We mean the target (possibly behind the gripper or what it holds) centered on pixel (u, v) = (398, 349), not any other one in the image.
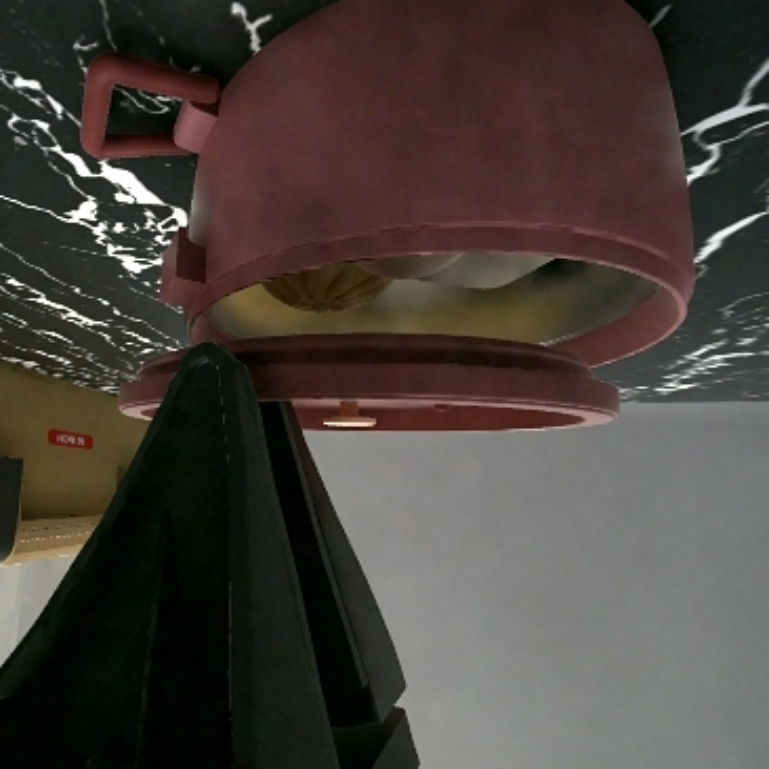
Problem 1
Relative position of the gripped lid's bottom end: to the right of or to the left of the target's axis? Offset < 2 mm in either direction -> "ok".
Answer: Left
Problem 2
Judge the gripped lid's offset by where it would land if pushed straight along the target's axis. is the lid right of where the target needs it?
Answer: no
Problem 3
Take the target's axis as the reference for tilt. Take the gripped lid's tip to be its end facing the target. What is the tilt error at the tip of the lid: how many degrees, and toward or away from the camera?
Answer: 4° toward the camera
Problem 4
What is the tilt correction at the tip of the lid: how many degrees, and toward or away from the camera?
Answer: 4° away from the camera
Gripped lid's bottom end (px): (341, 380)
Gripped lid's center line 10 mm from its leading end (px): (341, 409)
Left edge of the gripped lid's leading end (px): (158, 382)
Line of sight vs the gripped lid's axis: 82°
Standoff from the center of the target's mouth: 11.1 mm
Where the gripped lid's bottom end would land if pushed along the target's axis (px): (342, 348)
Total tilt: 4°
